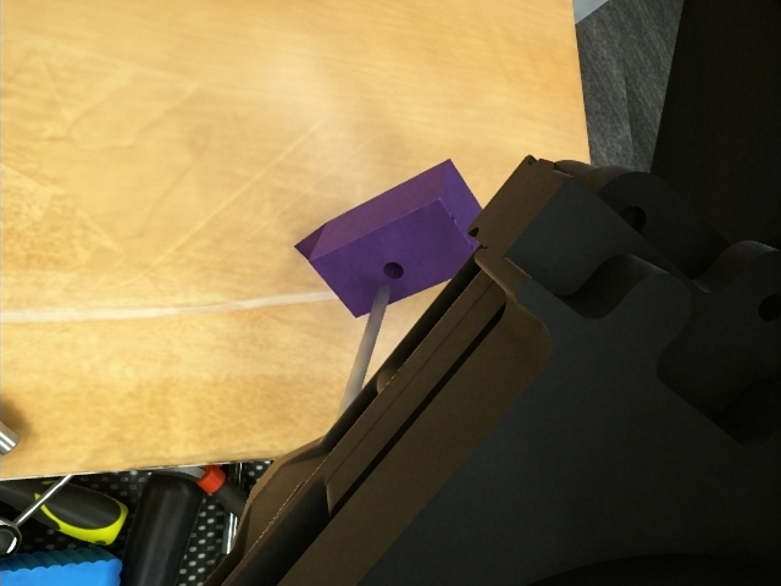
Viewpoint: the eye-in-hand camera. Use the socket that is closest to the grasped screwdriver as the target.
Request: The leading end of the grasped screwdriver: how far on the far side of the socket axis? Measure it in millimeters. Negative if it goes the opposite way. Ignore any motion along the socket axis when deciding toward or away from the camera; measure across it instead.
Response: 6.8
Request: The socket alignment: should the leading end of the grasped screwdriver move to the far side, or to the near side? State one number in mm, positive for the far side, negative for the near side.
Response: -6.8
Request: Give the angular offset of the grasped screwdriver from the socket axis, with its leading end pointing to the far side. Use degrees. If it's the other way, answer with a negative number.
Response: 1
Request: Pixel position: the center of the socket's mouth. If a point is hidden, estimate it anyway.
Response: (393,270)
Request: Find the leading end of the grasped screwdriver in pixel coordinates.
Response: (385,288)
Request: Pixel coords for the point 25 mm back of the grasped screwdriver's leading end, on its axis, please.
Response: (371,334)
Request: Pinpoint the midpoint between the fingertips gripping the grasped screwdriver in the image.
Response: (302,493)
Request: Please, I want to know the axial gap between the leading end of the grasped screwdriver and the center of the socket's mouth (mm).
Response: 3.0 mm
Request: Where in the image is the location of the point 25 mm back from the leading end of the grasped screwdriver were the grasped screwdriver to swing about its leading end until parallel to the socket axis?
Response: (370,335)
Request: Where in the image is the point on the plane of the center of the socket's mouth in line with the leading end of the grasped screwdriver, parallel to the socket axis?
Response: (386,283)
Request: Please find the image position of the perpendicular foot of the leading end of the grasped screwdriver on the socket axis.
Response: (392,275)
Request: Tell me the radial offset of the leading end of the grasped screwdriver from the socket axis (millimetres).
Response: 6.8 mm
